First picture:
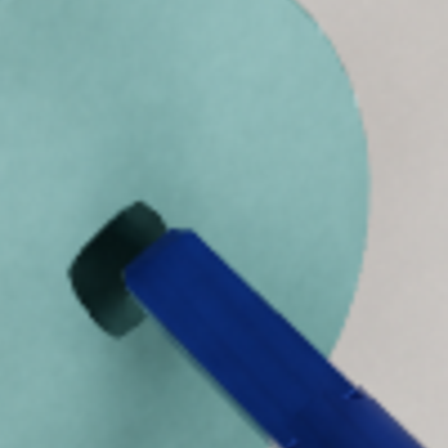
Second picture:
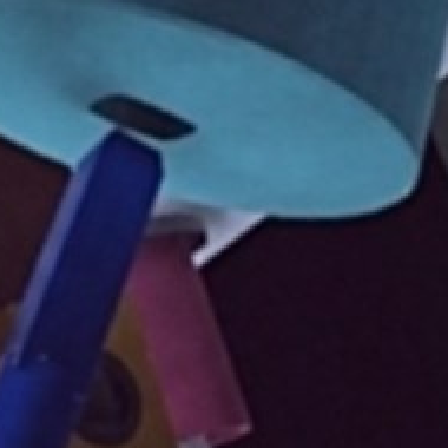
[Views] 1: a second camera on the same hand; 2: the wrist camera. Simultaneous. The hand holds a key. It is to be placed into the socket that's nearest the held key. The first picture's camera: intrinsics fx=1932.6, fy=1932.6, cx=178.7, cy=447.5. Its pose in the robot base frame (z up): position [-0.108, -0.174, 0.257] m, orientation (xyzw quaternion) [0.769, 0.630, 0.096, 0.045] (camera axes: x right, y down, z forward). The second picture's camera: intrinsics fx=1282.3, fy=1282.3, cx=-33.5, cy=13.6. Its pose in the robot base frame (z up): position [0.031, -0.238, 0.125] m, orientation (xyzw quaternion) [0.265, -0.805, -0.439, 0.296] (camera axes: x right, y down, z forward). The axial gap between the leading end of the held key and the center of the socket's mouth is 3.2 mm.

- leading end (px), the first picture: (160,266)
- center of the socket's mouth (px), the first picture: (128,270)
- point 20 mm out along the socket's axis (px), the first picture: (256,340)
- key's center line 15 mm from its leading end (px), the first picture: (244,350)
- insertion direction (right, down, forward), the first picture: [-0.57, -0.37, 0.73]
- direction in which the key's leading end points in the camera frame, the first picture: [-0.50, -0.55, 0.67]
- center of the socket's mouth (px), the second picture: (141,118)
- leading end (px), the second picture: (128,147)
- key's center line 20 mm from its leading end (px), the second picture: (70,302)
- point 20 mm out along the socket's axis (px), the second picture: (91,286)
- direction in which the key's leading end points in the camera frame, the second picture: [0.37, -0.78, 0.51]
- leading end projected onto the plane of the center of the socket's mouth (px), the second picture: (135,121)
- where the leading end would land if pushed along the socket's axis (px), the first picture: (141,256)
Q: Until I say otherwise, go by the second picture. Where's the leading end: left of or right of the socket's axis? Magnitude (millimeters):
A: 0.5 mm left
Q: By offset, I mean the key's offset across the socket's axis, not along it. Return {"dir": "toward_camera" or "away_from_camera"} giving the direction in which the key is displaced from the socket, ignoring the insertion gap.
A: {"dir": "away_from_camera"}
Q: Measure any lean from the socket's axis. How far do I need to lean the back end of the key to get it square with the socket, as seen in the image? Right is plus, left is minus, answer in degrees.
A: 3°
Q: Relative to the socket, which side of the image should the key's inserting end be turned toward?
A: Left
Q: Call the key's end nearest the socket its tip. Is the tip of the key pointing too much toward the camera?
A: No
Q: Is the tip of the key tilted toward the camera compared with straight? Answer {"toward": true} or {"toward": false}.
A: {"toward": false}
